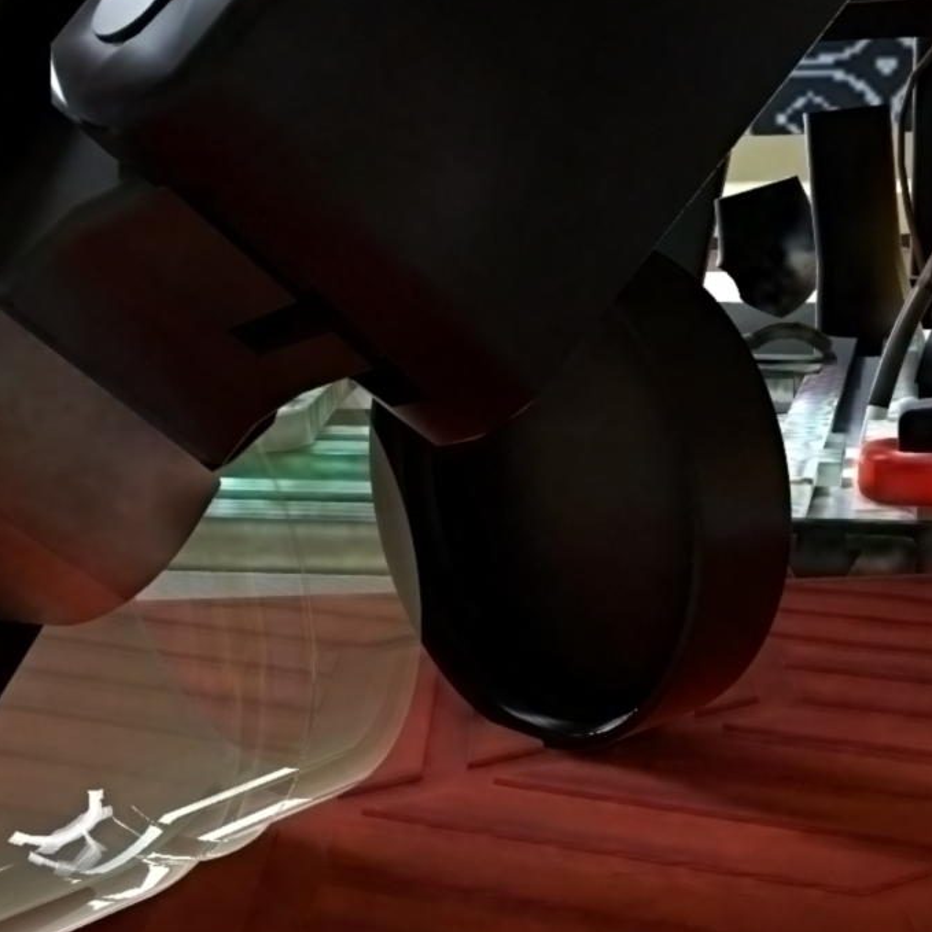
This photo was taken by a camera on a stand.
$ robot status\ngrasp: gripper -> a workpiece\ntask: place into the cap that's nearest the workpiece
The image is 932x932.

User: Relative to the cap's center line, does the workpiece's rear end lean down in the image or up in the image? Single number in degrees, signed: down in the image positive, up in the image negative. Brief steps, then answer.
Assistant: Leading end at (246, 550)
10 mm back along its center line: (144, 578)
If it were straight, that would be at (137, 572)
The difference has a component of 6.5 px down in the image
At about 12.3 px/mm, that's 6.5 / 12.3 = 0.5 mm
Its rear end leans asin(0.5 / 10) = 3° that way, so its leading end points up in the image
Answer: +3
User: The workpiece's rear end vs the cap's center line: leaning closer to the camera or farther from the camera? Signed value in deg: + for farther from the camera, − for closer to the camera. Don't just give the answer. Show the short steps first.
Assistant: Leading end at (246, 550)
10 mm back along its center line: (144, 578)
If it were straight, that would be at (137, 572)
The difference has a component of 4.4 px closer to the camera
At about 5.6 px/mm, that's 4.4 / 5.6 = 0.8 mm
Its rear end leans asin(0.8 / 10) = 5° that way, so its leading end points farther from the camera
Answer: -5
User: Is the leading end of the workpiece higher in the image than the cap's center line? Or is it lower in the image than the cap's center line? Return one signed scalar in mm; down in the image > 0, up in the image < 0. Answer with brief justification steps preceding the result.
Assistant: Leading end at (246, 550), cap at (518, 500)
Gap along the axis ≈ 30.1 mm
Pushed straight in, it lands at (517, 495)
Its miss has a component of 5.0 px up in the image
Scale that way ≈ 10.21 px/mm
Offset = 5.0 / 10.21 = 0.5 mm
Answer: -0.5
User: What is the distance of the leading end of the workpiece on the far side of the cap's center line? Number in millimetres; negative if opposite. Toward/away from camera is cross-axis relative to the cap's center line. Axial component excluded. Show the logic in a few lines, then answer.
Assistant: Leading end at (246, 550), cap at (518, 500)
Gap along the axis ≈ 30.1 mm
Pushed straight in, it lands at (517, 495)
Its miss has a component of 0.6 px closer to the camera
Scale that way ≈ 6.34 px/mm
Offset = 0.6 / 6.34 = 0.1 mm
Answer: -0.1
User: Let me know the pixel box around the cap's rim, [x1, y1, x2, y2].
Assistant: [374, 253, 693, 739]
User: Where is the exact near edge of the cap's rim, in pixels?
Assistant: (686, 466)
